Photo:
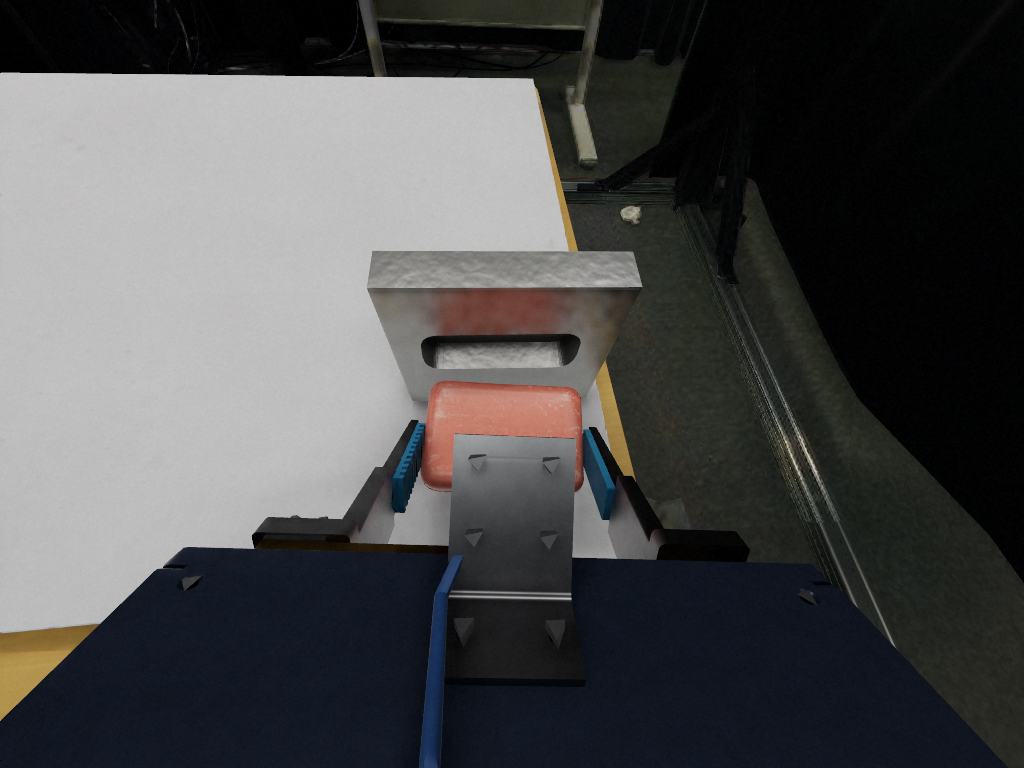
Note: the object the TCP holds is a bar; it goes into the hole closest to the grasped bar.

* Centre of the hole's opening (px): [501, 352]
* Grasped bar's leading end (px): [505, 388]
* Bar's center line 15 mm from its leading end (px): [504, 415]
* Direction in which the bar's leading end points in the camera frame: [0.03, -0.92, 0.38]
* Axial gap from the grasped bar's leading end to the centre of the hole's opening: 1.5 cm
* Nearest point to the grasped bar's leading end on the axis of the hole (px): [502, 377]
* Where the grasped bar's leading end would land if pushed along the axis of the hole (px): [504, 364]

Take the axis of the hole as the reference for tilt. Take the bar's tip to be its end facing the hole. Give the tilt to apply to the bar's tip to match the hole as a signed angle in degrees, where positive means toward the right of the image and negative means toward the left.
-5°

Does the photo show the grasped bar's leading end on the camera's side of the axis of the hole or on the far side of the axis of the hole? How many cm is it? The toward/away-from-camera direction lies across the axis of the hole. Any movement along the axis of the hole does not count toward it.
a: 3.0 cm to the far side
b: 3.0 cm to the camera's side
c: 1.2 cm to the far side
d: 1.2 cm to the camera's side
c

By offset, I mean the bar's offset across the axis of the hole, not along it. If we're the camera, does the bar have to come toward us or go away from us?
toward us

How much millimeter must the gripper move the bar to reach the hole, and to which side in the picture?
1 mm to the left

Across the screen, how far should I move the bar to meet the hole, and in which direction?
1 mm to the left

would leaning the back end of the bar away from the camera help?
no

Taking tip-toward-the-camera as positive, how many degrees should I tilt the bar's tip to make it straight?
-5 degrees

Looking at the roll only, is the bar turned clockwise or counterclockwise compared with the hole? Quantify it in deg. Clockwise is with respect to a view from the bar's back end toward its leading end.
0°
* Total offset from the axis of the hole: 1.2 cm
